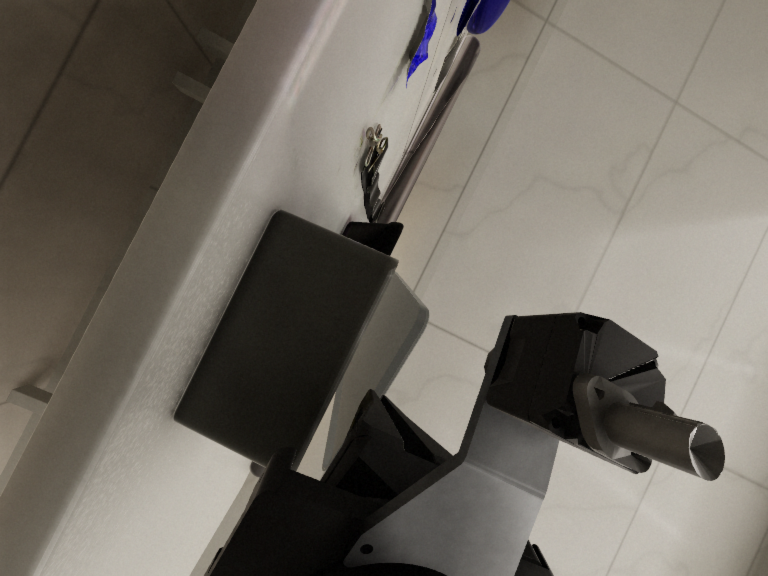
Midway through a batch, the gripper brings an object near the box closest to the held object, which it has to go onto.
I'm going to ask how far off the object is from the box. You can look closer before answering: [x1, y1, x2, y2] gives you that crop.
[40, 126, 490, 576]
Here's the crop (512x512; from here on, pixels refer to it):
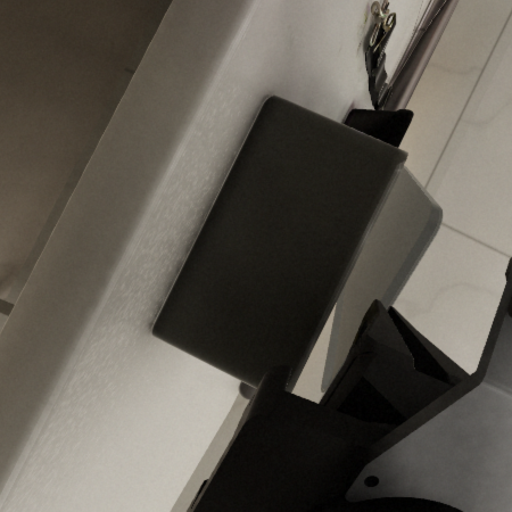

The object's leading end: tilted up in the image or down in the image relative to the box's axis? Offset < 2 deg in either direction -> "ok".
ok

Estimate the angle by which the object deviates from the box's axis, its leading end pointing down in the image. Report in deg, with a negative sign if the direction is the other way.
-1

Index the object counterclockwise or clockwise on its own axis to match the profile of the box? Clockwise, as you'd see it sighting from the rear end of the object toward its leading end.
Clockwise

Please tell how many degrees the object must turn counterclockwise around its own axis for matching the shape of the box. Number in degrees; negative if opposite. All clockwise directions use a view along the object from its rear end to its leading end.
-9

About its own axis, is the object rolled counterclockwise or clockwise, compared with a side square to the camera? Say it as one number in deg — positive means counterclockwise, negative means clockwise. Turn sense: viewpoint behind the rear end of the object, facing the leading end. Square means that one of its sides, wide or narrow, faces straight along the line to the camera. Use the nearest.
20

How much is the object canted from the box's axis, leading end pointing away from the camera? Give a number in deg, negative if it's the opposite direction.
-5

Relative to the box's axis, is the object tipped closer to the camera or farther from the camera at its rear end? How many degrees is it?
5 deg farther

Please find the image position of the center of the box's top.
[355, 237]

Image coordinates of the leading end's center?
[372, 243]

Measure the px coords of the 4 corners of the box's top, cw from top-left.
[386, 163], [412, 149], [279, 417], [332, 273]

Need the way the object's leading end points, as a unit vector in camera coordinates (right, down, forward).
[-0.87, -0.47, -0.16]

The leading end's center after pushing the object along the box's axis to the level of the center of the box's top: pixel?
[354, 234]

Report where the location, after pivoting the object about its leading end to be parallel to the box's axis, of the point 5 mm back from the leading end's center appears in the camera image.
[376, 245]
